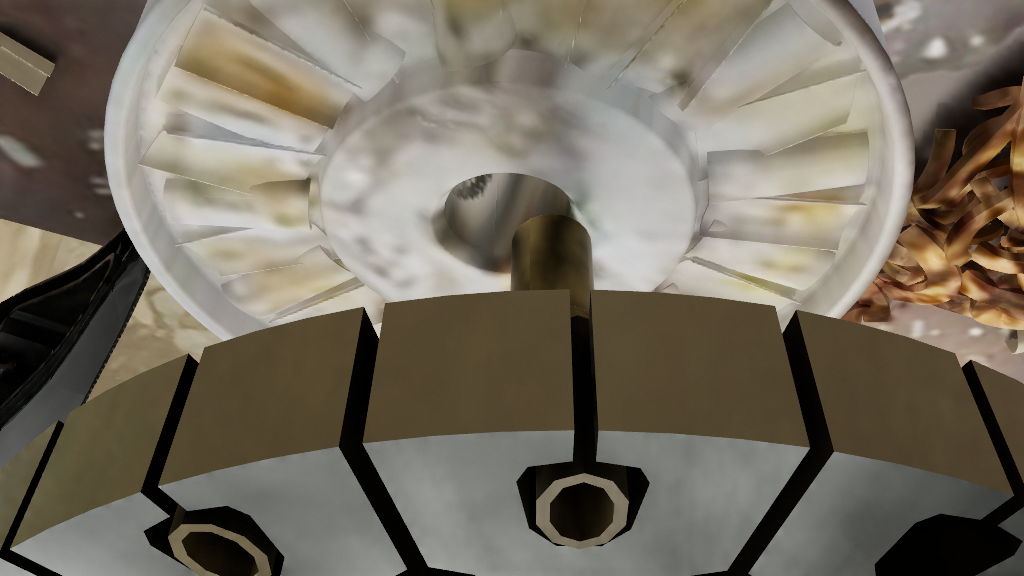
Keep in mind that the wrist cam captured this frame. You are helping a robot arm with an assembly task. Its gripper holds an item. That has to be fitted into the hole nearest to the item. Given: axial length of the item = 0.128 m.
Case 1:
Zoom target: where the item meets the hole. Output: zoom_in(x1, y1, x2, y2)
zoom_in(270, 16, 830, 576)
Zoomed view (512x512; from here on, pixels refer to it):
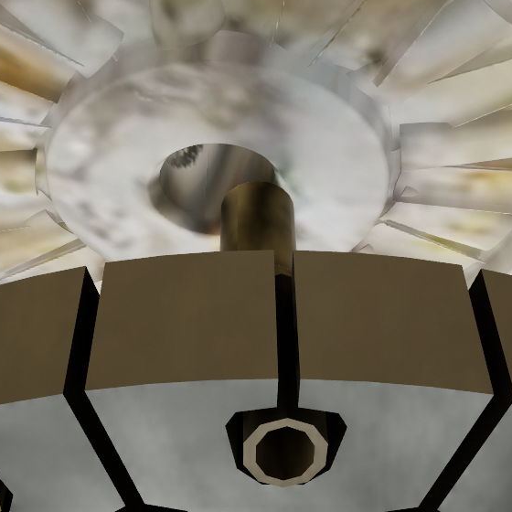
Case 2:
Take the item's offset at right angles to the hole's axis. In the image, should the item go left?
Yes
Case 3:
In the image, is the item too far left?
No
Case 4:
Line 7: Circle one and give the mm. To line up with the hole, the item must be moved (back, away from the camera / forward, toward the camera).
Back, away from the camera, 3 mm
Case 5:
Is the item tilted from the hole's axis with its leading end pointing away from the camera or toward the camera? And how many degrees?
away, 9.2°
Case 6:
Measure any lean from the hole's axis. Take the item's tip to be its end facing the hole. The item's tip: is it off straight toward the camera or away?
Away, by 9.2°.
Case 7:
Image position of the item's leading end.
(257, 208)
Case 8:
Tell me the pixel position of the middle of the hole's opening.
(217, 192)
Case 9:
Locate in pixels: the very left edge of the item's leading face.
(220, 207)
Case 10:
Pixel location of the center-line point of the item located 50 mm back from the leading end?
(260, 438)
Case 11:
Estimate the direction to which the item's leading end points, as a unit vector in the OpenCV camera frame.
[0.02, -0.68, 0.73]
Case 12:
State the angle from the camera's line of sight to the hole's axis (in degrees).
48.7°
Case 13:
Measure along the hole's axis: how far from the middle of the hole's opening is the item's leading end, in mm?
7 mm
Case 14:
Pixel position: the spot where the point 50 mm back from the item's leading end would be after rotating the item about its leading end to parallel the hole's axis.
(255, 467)
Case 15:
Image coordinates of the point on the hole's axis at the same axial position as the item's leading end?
(215, 219)
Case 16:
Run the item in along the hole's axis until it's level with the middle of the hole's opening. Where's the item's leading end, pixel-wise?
(257, 181)
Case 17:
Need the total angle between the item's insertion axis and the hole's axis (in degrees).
9.3°
